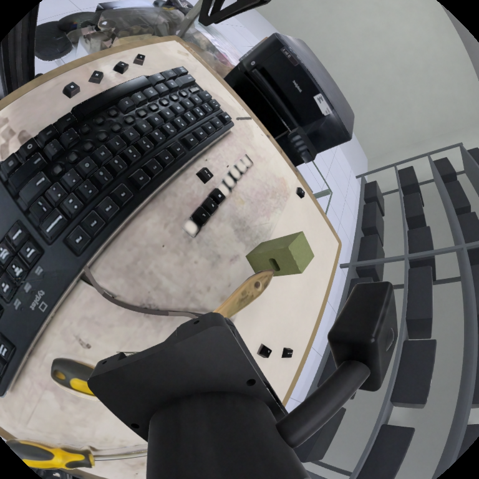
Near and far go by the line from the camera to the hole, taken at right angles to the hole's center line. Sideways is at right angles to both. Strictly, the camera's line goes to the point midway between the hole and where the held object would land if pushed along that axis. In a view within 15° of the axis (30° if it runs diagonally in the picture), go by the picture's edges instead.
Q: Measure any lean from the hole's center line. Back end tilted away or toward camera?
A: toward
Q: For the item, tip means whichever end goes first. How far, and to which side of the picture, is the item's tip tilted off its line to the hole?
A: 3° to the right
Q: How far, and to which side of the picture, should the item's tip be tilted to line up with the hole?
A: 3° to the left
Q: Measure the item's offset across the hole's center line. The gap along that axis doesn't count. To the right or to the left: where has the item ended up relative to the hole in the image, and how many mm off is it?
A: To the right, 3 mm
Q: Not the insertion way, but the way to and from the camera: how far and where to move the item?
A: 6 mm farther from the camera
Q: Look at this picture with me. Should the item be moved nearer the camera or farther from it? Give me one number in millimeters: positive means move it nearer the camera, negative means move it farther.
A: -6 mm
